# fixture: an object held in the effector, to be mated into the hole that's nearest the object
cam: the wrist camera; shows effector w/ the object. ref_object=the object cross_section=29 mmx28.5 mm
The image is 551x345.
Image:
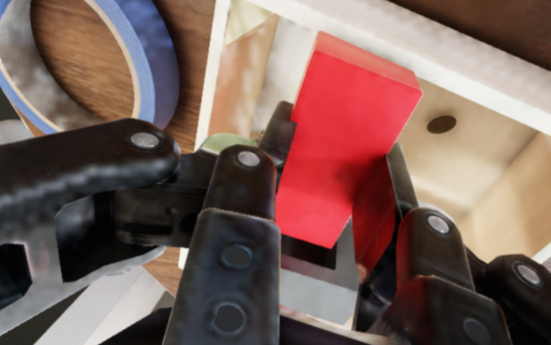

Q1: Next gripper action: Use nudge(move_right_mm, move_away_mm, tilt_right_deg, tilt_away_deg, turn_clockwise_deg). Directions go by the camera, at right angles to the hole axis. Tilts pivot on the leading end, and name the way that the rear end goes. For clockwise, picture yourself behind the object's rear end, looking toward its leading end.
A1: nudge(3.2, -3.8, -1, 0, 1)

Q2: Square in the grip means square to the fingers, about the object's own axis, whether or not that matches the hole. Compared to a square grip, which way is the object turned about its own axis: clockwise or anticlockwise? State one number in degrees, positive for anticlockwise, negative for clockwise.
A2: 1

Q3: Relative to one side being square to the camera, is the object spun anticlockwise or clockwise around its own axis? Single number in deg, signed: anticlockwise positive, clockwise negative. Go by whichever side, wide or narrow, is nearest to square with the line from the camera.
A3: 10

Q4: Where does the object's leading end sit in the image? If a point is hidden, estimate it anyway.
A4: [297, 212]

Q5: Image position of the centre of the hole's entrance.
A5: [299, 228]

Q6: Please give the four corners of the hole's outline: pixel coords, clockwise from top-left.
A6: [267, 192], [338, 216], [335, 270], [252, 244]

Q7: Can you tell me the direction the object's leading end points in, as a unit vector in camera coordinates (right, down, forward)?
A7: [-0.30, 0.68, 0.66]

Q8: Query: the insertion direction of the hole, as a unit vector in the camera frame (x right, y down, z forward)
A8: [-0.29, 0.69, 0.67]

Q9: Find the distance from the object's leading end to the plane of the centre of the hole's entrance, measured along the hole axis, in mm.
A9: 3.8

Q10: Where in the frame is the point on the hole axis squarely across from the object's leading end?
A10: [302, 221]

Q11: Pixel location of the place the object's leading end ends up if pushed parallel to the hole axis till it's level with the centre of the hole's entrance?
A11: [294, 219]

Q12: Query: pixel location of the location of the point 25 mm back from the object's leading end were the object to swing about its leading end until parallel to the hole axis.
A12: [320, 158]
